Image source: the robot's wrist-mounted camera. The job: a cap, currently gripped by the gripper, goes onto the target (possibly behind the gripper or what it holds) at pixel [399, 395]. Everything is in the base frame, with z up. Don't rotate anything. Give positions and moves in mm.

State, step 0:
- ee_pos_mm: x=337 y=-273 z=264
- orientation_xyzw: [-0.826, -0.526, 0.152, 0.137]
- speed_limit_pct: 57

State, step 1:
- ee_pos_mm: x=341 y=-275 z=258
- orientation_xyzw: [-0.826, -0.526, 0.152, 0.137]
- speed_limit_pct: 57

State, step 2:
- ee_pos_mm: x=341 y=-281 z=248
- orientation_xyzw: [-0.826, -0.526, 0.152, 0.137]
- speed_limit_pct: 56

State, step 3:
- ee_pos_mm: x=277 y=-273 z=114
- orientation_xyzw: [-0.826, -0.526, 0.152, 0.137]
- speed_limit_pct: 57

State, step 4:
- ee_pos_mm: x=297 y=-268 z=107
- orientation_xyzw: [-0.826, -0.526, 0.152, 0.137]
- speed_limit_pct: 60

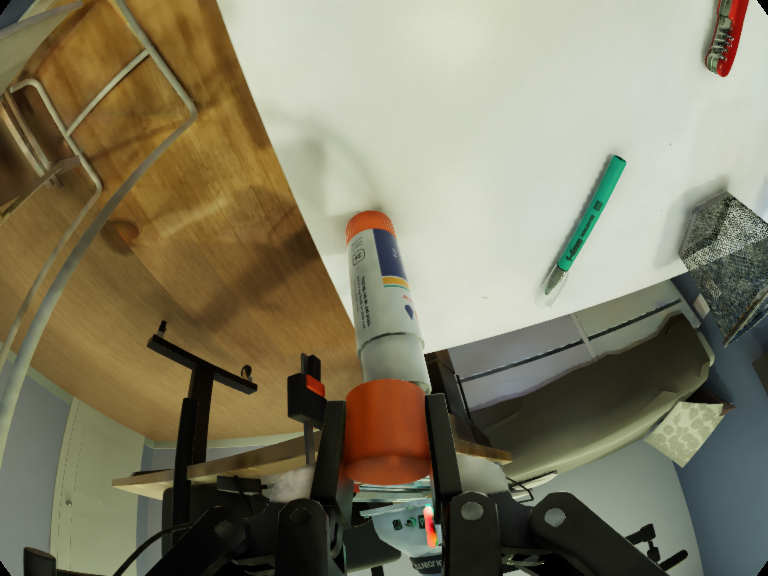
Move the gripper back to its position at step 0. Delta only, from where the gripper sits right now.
x=40 y=-5 z=157
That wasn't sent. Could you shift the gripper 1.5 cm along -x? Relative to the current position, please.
x=-15 y=0 z=0
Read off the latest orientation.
[-0.826, -0.526, 0.152, 0.137]
